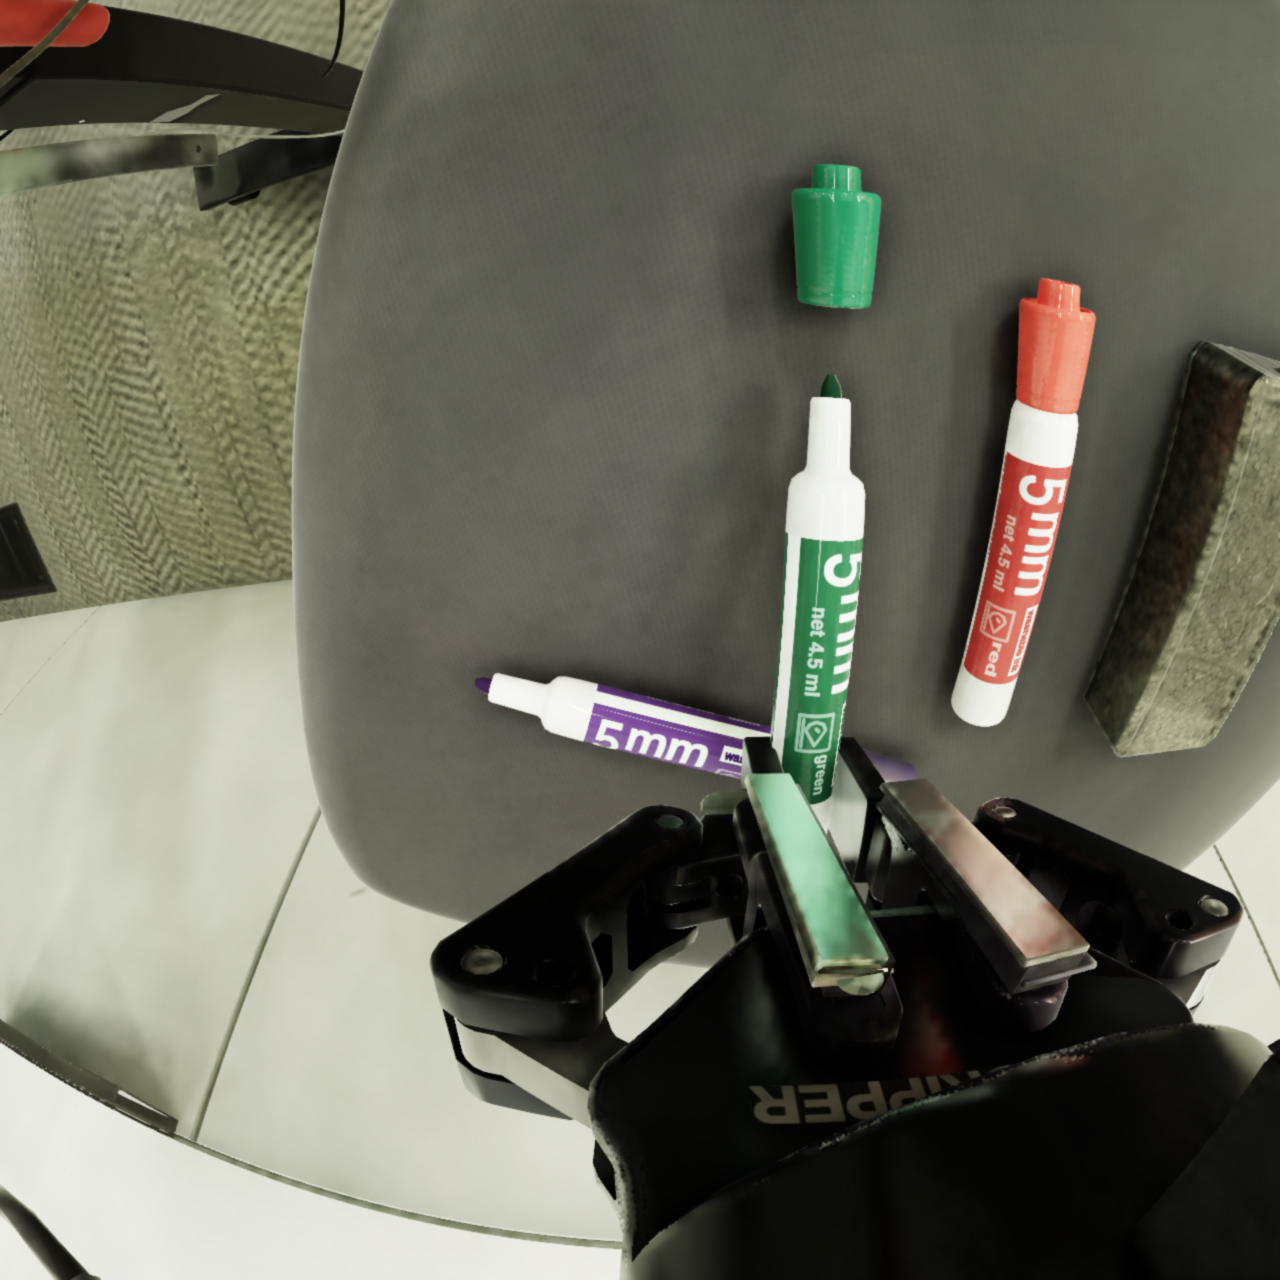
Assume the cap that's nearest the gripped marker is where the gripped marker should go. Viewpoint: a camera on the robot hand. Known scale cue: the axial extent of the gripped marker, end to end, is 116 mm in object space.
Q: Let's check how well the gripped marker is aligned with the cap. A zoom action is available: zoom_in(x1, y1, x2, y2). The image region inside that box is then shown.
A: zoom_in(640, 240, 960, 560)
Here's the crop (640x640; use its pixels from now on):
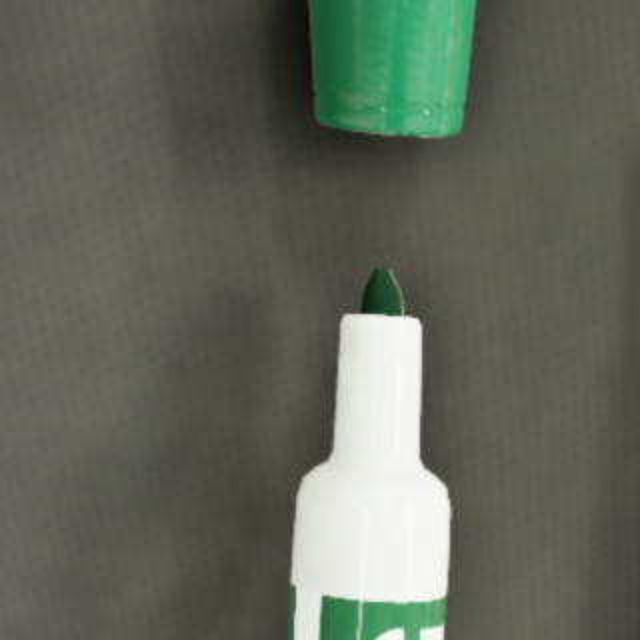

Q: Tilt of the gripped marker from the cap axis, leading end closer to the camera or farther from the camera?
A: farther

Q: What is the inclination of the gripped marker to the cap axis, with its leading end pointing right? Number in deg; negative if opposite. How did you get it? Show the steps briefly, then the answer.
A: Leading end at (382, 269)
30 mm back along its center line: (371, 542)
If it were straight, that would be at (363, 520)
The difference has a component of 9.2 px right
At about 8.76 px/mm, that's 9.2 / 8.76 = 1.1 mm
Its tail end leans asin(1.1 / 30) = 2° that way, so its leading end points left
Final answer: -2
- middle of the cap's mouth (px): (388, 126)
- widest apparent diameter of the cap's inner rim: 128 px
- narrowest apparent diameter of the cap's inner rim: 15 px
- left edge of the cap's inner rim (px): (324, 121)
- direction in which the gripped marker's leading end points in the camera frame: [0.00, -0.94, -0.34]
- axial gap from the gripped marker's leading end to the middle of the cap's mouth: 15.6 mm
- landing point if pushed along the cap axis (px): (389, 128)
